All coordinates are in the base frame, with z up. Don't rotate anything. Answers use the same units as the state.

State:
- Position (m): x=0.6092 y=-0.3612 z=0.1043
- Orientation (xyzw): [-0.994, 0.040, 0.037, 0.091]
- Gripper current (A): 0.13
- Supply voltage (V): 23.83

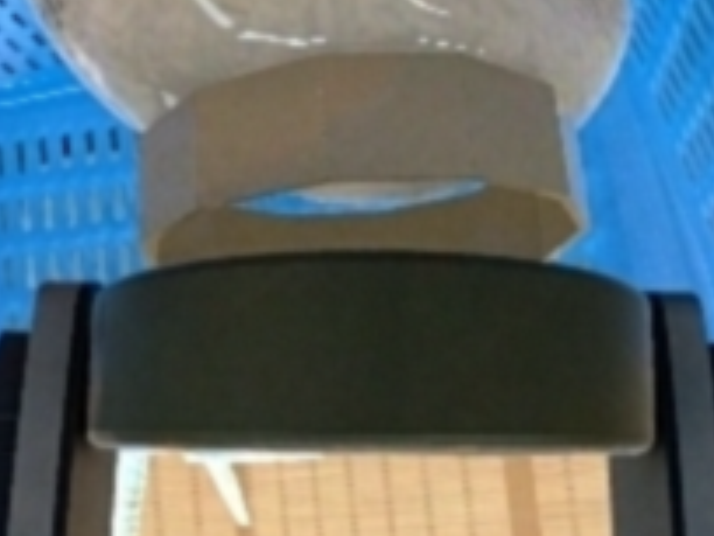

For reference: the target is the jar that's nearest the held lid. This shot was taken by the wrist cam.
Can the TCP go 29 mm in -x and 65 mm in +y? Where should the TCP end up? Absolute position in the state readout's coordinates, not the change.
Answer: x=0.5802 y=-0.2962 z=0.1043

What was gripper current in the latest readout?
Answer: 0.13 A
